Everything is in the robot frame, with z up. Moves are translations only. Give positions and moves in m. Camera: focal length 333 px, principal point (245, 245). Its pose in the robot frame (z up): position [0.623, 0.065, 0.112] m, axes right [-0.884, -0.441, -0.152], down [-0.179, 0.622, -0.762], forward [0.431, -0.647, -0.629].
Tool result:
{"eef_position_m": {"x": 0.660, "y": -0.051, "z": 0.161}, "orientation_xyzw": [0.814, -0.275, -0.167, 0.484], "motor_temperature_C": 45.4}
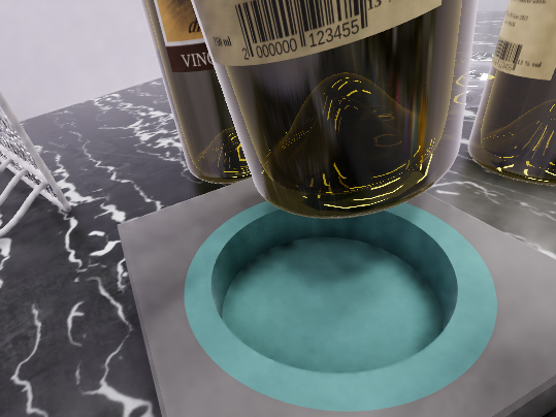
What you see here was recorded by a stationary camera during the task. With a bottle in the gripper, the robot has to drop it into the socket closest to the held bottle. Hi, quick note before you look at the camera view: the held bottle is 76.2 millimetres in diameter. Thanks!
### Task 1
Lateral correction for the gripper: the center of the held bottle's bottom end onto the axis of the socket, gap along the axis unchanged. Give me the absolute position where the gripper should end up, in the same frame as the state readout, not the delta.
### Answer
{"x": 0.656, "y": -0.004, "z": 0.161}

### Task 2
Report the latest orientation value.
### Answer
[0.814, -0.275, -0.167, 0.484]

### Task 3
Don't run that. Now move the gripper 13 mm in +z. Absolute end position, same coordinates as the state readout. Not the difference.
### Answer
{"x": 0.660, "y": -0.051, "z": 0.174}
